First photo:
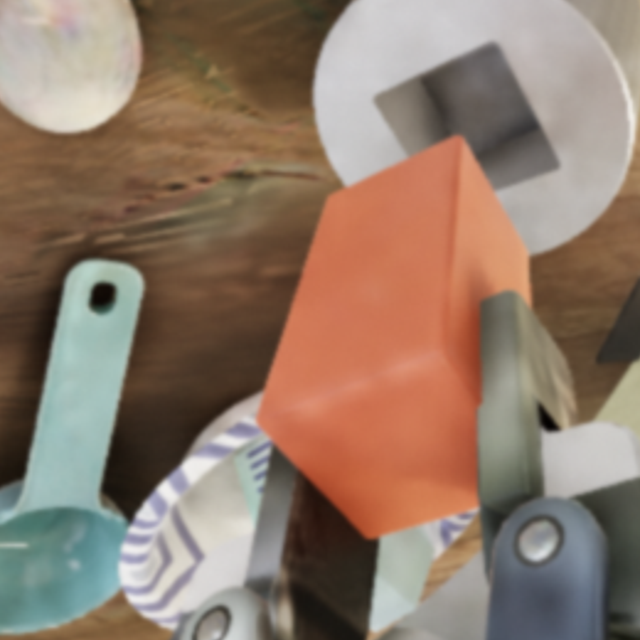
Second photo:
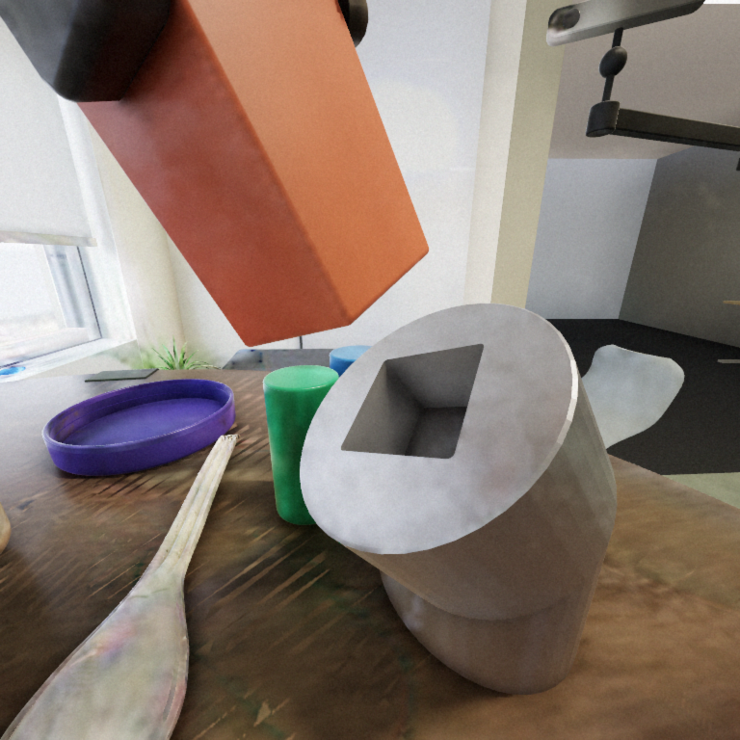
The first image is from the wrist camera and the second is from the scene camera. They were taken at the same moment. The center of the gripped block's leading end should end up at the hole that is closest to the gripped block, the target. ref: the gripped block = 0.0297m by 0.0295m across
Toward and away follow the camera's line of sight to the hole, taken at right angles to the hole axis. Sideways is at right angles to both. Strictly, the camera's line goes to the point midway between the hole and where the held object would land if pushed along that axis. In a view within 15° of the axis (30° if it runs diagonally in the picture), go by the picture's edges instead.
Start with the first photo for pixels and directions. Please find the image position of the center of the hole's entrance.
x=466, y=132

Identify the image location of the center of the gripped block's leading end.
x=429, y=223

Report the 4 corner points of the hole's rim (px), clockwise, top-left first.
x=370, y=96, x=495, y=38, x=563, y=168, x=441, y=210

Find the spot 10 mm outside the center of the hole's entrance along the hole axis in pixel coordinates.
x=455, y=155

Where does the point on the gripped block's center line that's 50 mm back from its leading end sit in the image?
x=405, y=409

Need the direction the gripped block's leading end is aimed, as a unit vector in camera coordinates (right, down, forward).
[0.07, -0.62, 0.78]

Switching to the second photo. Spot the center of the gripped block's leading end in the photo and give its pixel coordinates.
x=338, y=301

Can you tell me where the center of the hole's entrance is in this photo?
x=410, y=397

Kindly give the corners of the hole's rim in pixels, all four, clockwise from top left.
x=384, y=360, x=485, y=342, x=452, y=459, x=338, y=450

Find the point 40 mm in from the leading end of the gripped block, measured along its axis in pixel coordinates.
x=210, y=58

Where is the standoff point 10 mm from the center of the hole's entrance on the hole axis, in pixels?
x=389, y=371

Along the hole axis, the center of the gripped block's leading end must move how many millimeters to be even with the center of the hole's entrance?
31.7 mm

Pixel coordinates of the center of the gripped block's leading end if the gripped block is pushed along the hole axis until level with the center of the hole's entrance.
x=416, y=400

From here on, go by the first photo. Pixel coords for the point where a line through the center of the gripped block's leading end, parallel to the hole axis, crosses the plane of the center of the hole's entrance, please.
x=466, y=142

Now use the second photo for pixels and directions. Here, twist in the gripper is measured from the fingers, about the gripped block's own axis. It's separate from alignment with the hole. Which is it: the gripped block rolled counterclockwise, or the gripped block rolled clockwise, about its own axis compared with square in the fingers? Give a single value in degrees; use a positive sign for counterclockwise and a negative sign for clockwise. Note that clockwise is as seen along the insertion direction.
0

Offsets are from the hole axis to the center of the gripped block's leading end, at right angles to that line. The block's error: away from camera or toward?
Toward the camera.

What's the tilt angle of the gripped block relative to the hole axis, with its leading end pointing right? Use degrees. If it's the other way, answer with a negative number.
-10

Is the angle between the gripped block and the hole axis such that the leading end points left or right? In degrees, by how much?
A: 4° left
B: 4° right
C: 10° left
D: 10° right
C

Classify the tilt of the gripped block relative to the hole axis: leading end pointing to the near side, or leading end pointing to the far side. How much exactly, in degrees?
Near side, 6°

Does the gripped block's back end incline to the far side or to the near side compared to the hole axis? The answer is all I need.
Far side
